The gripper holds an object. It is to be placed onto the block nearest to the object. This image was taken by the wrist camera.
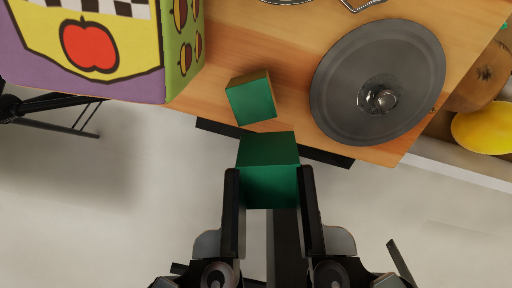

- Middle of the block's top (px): (251, 103)
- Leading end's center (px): (268, 153)
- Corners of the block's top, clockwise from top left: (224, 89), (266, 76), (277, 117), (238, 127)
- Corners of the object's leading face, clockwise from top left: (241, 133), (294, 130), (294, 170), (246, 172)
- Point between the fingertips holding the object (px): (268, 174)
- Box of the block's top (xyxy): [224, 76, 277, 127]
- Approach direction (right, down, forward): [0.05, -0.50, 0.86]
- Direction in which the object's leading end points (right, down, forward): [0.04, -0.55, 0.83]
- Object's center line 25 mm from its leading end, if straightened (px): (269, 180)
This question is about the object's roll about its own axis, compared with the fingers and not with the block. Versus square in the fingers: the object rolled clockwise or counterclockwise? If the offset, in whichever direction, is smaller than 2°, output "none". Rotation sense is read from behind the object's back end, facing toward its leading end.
none
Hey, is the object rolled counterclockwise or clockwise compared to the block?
Clockwise
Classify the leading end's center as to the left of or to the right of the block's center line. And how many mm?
Right, 13.2 mm
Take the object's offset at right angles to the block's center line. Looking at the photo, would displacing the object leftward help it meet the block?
Yes
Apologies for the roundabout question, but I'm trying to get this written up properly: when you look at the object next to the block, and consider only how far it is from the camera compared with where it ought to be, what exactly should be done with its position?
Move it closer to the camera
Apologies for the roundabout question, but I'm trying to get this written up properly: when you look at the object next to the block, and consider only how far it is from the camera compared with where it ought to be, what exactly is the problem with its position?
It's too far from the camera
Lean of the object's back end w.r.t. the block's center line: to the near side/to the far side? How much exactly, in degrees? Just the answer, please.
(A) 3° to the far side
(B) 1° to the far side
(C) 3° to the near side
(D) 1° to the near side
A
